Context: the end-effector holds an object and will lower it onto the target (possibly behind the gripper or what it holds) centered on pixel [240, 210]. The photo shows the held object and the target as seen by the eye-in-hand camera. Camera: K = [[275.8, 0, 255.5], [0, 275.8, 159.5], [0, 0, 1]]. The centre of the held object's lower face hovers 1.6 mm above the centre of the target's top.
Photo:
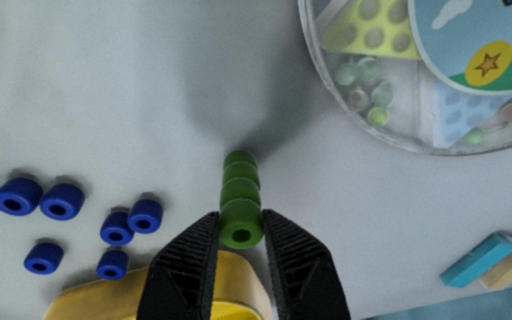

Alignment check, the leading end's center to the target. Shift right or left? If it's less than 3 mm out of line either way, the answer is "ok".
ok
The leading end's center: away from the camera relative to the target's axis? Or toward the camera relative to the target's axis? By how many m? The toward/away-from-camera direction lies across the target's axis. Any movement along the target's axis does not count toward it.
0.0002 m toward
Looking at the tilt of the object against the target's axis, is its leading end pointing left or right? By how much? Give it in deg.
1° right
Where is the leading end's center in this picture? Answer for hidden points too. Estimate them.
(240, 212)
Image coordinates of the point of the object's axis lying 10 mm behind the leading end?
(241, 224)
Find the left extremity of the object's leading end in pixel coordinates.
(220, 213)
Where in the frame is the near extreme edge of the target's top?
(239, 196)
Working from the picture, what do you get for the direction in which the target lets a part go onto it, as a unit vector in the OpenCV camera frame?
[-0.09, -0.58, 0.81]
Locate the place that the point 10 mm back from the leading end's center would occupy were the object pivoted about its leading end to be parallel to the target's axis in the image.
(241, 224)
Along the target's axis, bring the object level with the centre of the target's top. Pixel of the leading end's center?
(240, 210)
